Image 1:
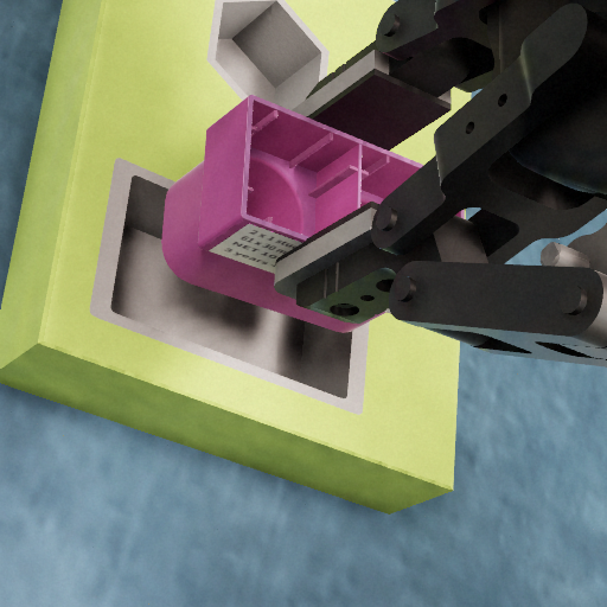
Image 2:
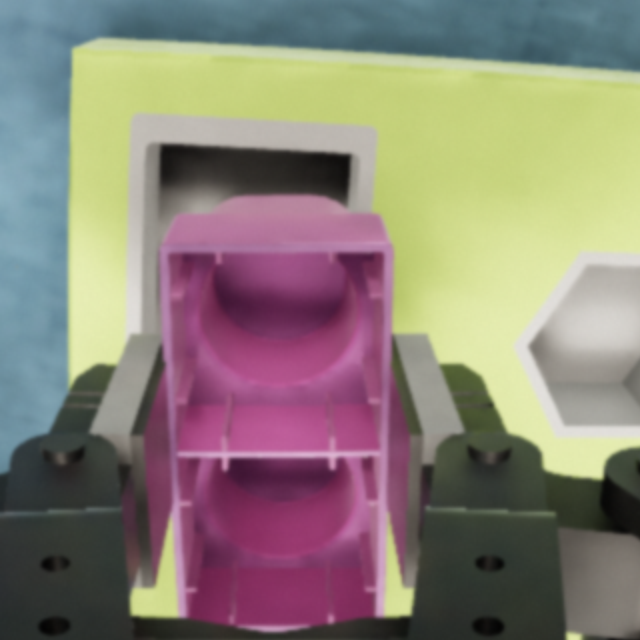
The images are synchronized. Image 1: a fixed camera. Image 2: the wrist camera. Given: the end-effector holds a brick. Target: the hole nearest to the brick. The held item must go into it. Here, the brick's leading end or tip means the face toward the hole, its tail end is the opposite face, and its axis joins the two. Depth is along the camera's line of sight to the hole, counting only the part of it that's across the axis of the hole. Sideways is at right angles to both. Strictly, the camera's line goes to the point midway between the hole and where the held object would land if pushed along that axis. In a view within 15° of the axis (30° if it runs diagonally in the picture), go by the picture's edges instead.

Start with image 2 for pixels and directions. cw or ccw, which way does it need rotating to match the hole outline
cw
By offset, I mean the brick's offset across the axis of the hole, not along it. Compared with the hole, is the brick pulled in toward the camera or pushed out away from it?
Pushed out
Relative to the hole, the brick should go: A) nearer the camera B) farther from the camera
A
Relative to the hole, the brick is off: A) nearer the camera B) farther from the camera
B
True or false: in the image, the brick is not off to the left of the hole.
True
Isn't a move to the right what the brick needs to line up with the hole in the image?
No
